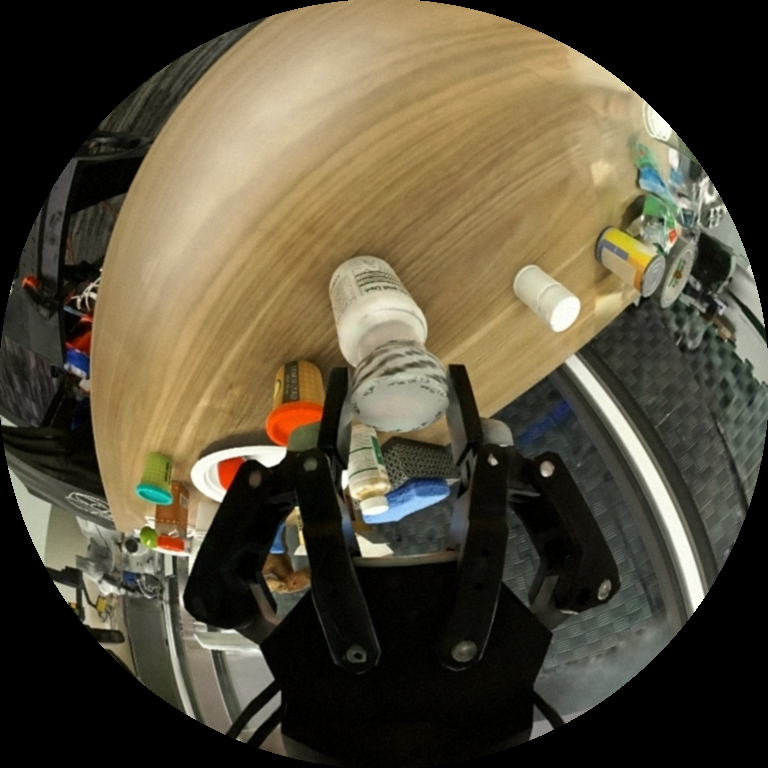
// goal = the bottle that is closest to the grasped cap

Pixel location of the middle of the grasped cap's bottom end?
[399, 376]

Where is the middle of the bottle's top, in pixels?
[396, 366]

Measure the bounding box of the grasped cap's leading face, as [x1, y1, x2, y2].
[355, 343, 443, 402]

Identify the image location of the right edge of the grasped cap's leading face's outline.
[443, 367]

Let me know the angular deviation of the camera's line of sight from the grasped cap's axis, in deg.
48

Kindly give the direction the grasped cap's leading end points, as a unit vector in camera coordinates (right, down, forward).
[0.01, -0.76, 0.65]

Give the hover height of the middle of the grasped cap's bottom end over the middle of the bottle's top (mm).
7.0

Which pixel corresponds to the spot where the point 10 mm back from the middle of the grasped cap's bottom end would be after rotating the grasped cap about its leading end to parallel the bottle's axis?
[406, 393]

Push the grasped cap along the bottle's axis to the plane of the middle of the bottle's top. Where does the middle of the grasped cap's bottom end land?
[395, 365]

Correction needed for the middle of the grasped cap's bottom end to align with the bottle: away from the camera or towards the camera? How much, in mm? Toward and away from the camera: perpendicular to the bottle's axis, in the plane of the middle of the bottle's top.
0.5 mm away

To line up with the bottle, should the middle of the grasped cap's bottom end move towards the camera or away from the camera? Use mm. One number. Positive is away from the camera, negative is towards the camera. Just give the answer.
0.5

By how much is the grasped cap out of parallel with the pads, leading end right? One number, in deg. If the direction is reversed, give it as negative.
1

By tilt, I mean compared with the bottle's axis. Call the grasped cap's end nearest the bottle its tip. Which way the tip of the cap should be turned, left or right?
It should be turned to the left.

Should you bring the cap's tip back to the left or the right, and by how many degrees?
The left, 14°
